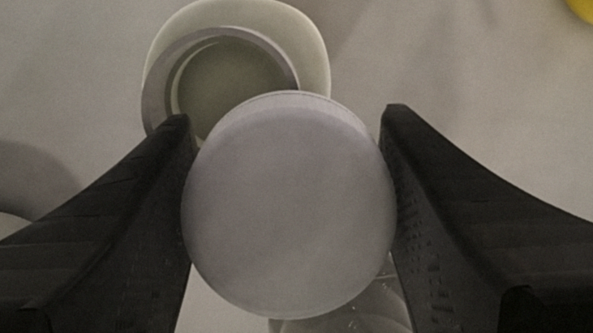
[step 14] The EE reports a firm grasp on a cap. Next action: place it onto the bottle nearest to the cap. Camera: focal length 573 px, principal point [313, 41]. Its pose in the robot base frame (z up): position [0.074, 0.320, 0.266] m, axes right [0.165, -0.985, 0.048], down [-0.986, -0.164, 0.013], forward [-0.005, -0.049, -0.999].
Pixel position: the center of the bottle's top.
[221, 106]

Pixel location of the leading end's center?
[290, 184]

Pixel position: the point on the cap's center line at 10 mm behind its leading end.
[289, 202]

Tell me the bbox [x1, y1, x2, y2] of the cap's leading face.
[194, 90, 385, 276]

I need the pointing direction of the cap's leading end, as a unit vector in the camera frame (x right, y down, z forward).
[-0.03, -0.07, 1.00]

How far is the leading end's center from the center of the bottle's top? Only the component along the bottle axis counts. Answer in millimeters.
Hard to tell when looking along the axis: roughly 2 to 15 mm. A side view would settle it.

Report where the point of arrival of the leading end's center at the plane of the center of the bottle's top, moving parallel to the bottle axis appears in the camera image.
[290, 179]

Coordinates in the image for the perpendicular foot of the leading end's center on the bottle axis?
[218, 108]

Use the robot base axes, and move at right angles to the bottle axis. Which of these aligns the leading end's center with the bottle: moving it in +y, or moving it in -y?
+y

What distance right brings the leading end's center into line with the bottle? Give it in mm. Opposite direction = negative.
-14.4

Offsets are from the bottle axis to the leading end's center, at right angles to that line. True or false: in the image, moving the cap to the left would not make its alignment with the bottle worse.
True

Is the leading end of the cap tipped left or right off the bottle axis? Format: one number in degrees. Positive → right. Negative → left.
1

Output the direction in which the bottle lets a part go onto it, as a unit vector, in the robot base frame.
[0.00, 0.00, -1.00]

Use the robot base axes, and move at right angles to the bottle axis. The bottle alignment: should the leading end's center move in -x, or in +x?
+x

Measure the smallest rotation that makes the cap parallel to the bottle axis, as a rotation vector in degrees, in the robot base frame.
[0, 4, 0]

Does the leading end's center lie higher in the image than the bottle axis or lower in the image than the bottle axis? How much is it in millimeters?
15.6 mm lower

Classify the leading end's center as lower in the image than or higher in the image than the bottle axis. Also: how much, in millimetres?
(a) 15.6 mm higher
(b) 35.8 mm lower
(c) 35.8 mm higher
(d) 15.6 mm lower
d
